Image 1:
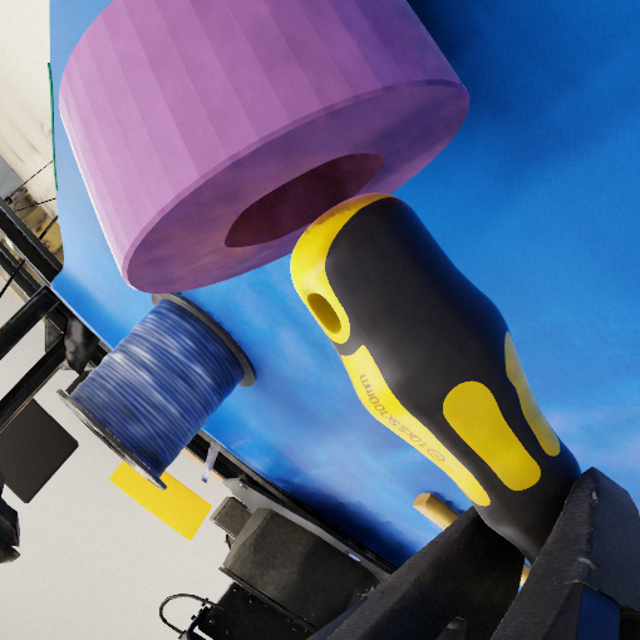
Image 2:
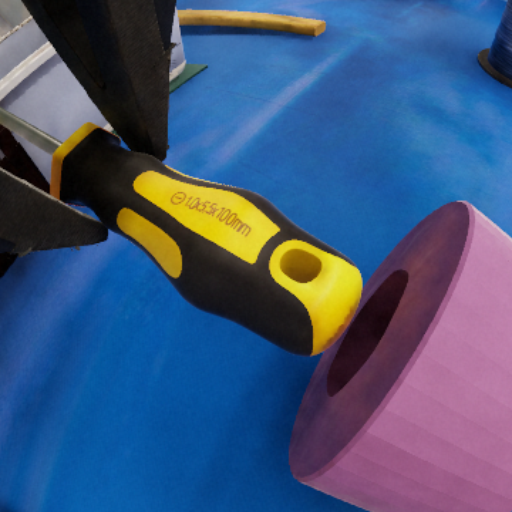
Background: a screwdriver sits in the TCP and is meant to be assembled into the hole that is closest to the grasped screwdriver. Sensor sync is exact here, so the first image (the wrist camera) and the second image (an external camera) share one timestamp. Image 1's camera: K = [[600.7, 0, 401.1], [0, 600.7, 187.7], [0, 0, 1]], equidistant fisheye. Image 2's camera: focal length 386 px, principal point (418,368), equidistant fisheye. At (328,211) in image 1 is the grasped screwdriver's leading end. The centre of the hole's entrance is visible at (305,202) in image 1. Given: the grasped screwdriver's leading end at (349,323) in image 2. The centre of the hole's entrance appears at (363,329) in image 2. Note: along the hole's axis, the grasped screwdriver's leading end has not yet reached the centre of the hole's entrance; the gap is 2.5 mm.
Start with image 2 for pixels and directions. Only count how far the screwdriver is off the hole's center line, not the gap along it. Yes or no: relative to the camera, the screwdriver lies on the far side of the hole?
Yes

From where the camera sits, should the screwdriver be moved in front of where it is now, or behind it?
in front

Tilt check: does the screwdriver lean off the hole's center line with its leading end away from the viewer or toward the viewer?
toward

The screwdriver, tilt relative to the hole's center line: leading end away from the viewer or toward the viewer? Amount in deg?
toward, 9°
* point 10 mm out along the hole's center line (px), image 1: (333,254)
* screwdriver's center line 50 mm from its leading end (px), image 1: (491,439)
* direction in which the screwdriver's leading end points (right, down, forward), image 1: [-0.57, -0.82, 0.07]
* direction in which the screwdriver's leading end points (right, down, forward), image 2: [0.83, 0.50, 0.23]
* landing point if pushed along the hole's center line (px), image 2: (359,329)
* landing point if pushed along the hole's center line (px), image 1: (321,199)
